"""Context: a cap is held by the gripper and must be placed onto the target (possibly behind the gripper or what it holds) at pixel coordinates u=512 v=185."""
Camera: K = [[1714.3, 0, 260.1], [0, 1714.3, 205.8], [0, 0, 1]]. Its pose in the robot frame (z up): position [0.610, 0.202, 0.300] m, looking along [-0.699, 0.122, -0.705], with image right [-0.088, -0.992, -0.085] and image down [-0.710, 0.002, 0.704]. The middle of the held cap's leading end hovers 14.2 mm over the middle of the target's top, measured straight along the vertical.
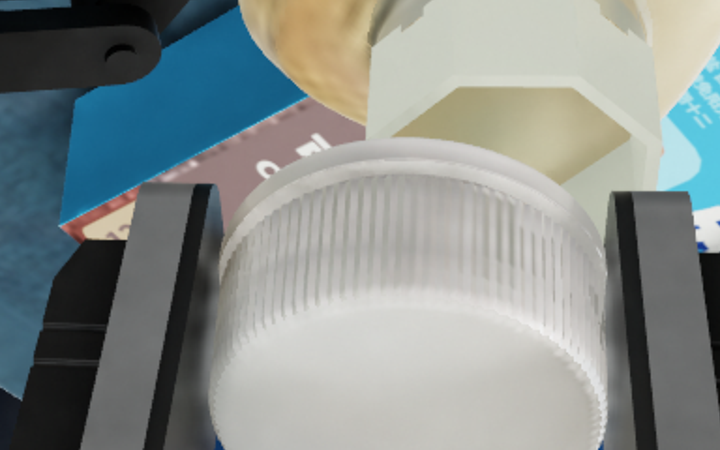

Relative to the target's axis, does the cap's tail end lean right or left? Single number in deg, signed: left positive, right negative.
0

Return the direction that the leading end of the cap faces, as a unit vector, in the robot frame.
[0.01, 0.00, -1.00]

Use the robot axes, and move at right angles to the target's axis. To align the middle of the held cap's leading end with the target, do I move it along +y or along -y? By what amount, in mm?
-y, 10 mm

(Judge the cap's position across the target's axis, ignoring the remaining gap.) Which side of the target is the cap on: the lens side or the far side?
the lens side

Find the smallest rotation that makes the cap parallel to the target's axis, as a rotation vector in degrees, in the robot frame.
[0, 1, 0]

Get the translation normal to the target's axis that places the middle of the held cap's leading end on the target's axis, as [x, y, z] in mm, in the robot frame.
[-1.7, -9.9, 0.0]
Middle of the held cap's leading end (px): (410, 275)
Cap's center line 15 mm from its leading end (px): (406, 400)
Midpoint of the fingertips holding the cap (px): (409, 298)
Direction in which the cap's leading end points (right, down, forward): [0.09, -0.71, 0.69]
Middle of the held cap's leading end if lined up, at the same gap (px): (515, 288)
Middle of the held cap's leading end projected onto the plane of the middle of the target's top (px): (414, 173)
